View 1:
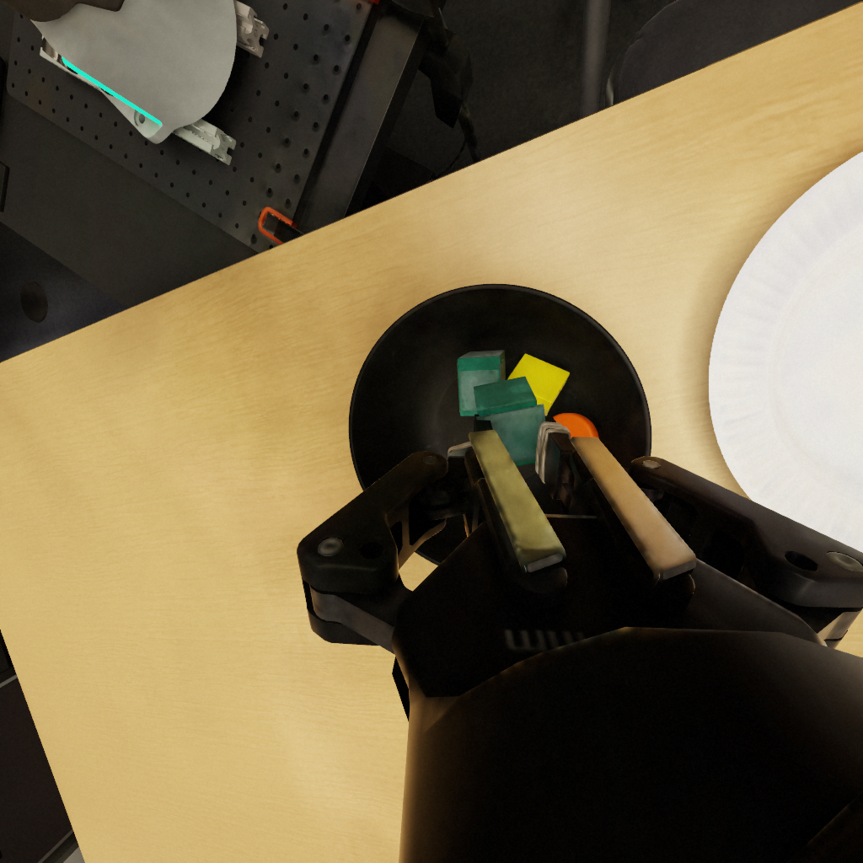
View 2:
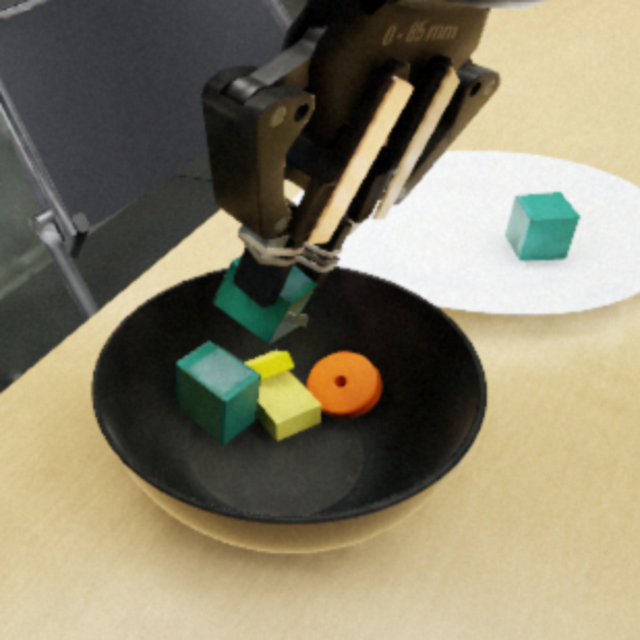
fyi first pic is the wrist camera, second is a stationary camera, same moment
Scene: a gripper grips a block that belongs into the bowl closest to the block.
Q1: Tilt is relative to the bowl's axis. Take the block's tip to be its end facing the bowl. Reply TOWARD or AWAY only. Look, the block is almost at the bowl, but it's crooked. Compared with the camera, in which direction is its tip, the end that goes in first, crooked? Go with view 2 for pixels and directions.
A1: AWAY

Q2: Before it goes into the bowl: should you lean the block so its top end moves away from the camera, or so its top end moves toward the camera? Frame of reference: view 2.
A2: away

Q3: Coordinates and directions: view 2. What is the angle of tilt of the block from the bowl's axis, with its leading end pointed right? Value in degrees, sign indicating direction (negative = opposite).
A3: -23.9

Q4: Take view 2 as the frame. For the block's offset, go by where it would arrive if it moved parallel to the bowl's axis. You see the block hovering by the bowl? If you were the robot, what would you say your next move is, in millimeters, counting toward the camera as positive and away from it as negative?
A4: +23.3 mm

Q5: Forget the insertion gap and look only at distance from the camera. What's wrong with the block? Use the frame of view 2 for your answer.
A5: Too far from the camera.

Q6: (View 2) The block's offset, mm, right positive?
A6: -4.2 mm
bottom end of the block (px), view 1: (503, 410)
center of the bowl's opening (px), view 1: (481, 441)
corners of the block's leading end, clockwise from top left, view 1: (473, 385), (525, 375), (532, 434), (484, 442)
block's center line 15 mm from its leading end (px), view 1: (507, 424)
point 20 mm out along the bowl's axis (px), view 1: (474, 449)
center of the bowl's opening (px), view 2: (265, 361)
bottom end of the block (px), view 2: (253, 313)
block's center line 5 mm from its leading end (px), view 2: (257, 306)
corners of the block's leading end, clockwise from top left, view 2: (211, 304), (240, 284), (295, 323), (268, 346)
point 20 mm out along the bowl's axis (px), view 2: (264, 329)
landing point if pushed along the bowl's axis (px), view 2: (254, 330)
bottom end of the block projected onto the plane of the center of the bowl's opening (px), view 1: (506, 408)
